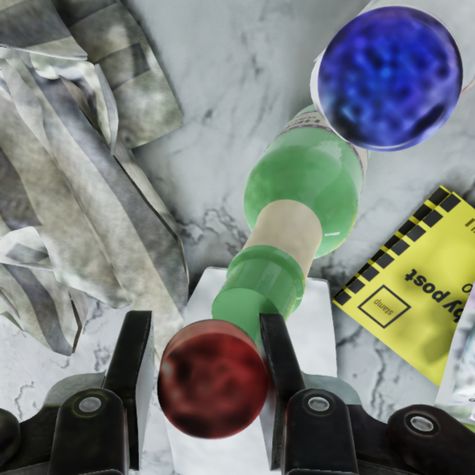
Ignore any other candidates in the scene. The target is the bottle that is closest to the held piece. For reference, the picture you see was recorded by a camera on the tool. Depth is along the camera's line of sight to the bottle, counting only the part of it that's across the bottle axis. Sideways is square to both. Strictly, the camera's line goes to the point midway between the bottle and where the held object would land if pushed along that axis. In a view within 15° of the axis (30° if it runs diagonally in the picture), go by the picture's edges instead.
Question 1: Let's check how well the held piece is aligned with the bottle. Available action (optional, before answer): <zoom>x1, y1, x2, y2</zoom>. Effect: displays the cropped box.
<zoom>70, 190, 340, 460</zoom>
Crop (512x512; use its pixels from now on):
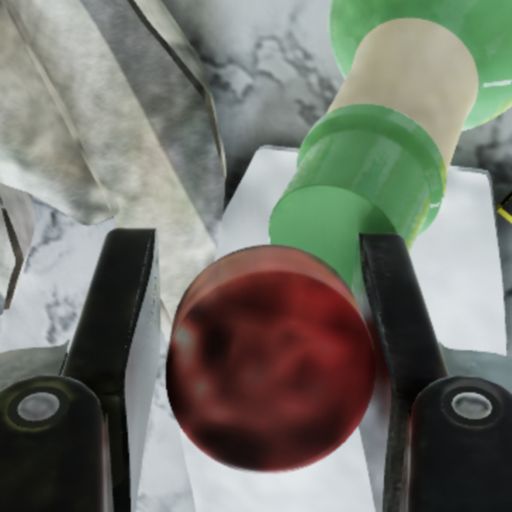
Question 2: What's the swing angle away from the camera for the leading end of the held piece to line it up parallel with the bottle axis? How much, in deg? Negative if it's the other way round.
-30
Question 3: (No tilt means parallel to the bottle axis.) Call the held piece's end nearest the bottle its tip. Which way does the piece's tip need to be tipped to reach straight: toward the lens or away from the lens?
Toward the lens, by 30°.
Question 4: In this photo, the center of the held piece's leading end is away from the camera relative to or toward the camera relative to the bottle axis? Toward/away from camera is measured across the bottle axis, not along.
Toward
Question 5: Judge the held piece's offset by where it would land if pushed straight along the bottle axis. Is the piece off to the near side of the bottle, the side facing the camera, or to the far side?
near
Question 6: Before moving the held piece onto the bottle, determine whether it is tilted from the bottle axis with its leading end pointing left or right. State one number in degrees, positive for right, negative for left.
-14
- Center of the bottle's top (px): (333, 246)
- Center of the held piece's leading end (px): (267, 337)
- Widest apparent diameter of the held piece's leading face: 193 px
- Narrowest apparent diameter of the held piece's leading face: 183 px
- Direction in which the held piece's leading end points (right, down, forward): [-0.11, -0.12, 0.99]
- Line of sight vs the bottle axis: 40 degrees
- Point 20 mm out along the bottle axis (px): (286, 331)
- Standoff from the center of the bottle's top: 25.1 mm
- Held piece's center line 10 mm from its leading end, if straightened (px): (236, 391)
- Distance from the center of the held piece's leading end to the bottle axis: 3.1 mm
